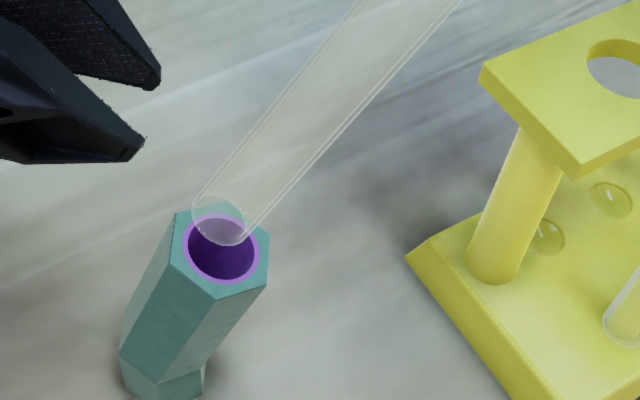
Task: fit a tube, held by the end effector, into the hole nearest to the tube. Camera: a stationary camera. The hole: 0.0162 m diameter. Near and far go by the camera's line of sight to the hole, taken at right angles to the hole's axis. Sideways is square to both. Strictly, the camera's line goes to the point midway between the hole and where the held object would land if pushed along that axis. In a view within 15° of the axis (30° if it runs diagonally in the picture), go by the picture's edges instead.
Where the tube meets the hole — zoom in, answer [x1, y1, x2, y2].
[110, 70, 360, 320]
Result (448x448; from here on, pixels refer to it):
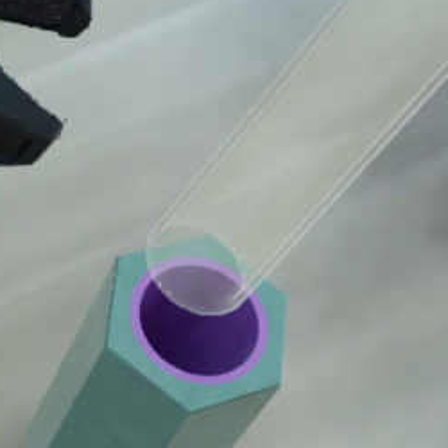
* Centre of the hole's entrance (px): x=199, y=319
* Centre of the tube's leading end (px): x=196, y=267
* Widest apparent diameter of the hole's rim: 125 px
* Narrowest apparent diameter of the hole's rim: 104 px
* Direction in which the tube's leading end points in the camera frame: [-0.53, 0.54, 0.66]
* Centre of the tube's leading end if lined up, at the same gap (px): x=205, y=310
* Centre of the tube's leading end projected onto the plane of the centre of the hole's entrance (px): x=190, y=276
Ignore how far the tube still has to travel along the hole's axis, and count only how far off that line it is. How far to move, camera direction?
5 mm toward the camera.
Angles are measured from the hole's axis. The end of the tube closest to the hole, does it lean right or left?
It leans left.
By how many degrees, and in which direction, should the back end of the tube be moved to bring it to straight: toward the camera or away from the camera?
8.5°, toward the camera
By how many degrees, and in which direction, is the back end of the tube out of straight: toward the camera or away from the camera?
8.5°, away from the camera
